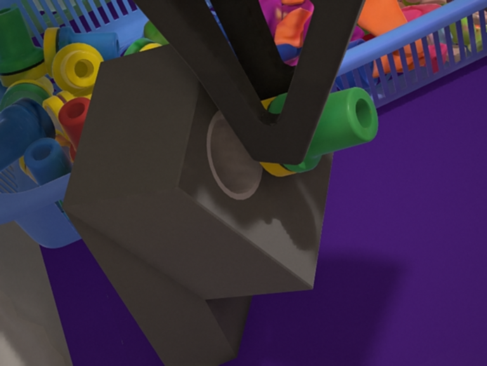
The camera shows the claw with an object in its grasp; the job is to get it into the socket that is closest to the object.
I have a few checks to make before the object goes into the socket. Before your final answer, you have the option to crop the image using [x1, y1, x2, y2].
[150, 20, 400, 270]
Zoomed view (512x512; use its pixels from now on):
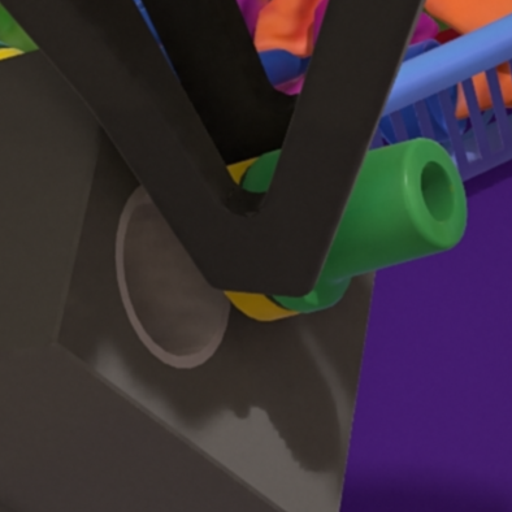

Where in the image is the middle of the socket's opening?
(175, 272)

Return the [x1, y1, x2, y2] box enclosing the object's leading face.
[200, 165, 297, 321]

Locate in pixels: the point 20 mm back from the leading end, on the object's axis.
(368, 211)

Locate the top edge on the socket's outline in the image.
(159, 189)

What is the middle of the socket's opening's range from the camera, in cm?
31.9 cm

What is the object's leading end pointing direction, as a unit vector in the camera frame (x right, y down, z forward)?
[-0.78, 0.19, 0.59]

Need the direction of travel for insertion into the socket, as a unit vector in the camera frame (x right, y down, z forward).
[-0.81, 0.13, 0.58]

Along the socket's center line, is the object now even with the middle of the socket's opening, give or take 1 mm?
no

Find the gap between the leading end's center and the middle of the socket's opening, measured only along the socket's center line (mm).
7

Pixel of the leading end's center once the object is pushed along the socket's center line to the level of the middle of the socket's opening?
(211, 250)

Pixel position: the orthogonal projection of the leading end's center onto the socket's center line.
(214, 265)

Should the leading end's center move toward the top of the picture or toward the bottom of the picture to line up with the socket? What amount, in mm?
2 mm down

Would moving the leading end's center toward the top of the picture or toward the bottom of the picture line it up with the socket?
down

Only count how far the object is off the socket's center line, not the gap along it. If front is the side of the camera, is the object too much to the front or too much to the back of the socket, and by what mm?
Too much to the back, 10 mm.

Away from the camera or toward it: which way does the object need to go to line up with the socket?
toward

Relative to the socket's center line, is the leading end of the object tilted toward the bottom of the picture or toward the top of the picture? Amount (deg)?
4° down

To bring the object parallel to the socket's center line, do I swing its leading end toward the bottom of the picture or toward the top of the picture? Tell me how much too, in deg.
4° up

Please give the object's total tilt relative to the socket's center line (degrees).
4
